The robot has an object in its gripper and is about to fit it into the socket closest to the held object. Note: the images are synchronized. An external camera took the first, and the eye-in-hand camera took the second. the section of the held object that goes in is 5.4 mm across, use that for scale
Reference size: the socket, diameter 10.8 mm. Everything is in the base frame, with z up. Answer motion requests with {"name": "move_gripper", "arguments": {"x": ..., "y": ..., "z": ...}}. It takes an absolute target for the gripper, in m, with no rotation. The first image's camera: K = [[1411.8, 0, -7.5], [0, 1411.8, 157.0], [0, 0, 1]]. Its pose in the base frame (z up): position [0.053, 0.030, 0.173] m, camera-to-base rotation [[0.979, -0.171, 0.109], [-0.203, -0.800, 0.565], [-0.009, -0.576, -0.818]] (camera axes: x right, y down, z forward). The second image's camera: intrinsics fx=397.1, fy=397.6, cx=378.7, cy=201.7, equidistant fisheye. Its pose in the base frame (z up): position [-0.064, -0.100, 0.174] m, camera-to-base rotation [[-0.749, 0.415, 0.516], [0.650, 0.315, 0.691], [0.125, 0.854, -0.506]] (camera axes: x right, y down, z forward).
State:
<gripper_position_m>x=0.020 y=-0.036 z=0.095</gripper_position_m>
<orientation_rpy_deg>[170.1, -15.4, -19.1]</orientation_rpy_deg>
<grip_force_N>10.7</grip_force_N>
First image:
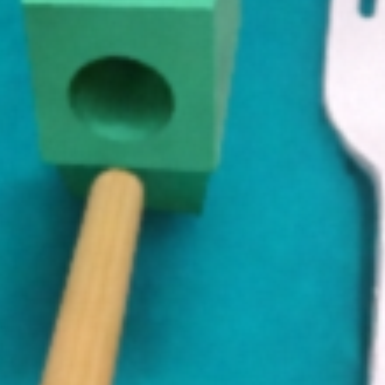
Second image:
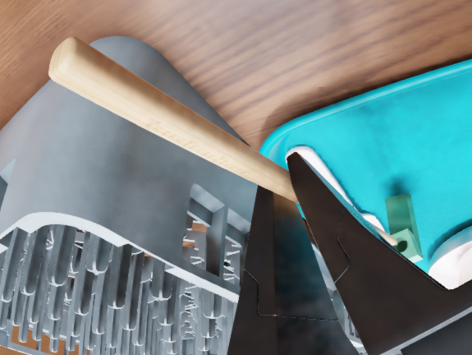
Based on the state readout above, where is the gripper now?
x=0.020 y=-0.036 z=0.095

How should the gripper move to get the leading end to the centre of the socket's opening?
{"name": "move_gripper", "arguments": {"x": 0.023, "y": -0.025, "z": 0.093}}
